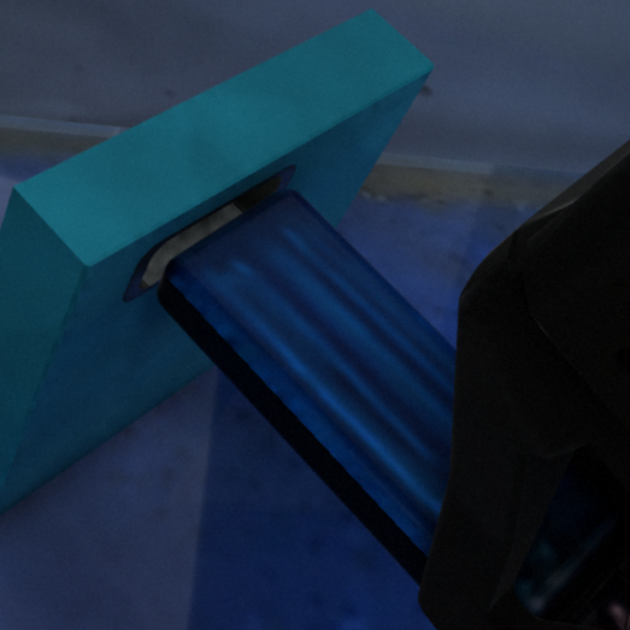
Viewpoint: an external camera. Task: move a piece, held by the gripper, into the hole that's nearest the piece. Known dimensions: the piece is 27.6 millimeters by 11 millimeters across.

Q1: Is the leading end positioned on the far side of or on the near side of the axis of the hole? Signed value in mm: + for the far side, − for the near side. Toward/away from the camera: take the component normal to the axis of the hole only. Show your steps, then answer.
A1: Leading end at [219, 235], hole at [212, 231]
Gap along the axis ≈ 1.3 mm
Pushed straight in, it lands at [214, 229]
Its miss has a component of 0.1 px to the near side
Scale that way ≈ 1.9 px/mm
Offset = 0.1 / 1.9 = 0.1 mm
=> -0.1
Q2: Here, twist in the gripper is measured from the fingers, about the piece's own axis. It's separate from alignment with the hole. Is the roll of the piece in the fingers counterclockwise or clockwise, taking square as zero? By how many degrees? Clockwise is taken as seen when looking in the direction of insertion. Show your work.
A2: Across its leading end, its midline runs from [154, 278] to [280, 196]
Square in the fingers, that would run from [155, 276] to [279, 198]
So it's rolled about 2° counterclockwise
=> Counterclockwise, 2°
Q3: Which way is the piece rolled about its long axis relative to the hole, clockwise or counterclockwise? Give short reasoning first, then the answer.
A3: Across its leading end, its midline runs from [154, 278] to [280, 196]
Matched to the hole, that would run from [156, 273] to [278, 201]
So it's rolled about 5° counterclockwise
=> Counterclockwise
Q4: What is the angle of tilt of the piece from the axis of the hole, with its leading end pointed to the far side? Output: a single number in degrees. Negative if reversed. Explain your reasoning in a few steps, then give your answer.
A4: If it were straight, the piece would be seen about 74° from end-on
It's seen about 73° from end-on
Its rear end leans 74 - 73 = 1° to the near side, so its leading end points to the far side
=> 1
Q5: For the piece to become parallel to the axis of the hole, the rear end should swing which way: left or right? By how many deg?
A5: 0°
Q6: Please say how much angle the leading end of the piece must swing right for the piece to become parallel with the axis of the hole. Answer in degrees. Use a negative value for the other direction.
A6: 0
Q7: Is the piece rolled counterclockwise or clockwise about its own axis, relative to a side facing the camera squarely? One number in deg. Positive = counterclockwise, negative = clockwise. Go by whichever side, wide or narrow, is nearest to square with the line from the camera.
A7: -34
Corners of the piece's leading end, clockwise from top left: [161, 259], [289, 176], [271, 214], [147, 296]
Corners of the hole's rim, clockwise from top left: [156, 247], [286, 170], [261, 217], [134, 295]
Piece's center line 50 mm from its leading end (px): [459, 484]
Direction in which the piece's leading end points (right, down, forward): [-0.67, -0.67, 0.32]
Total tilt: 1°
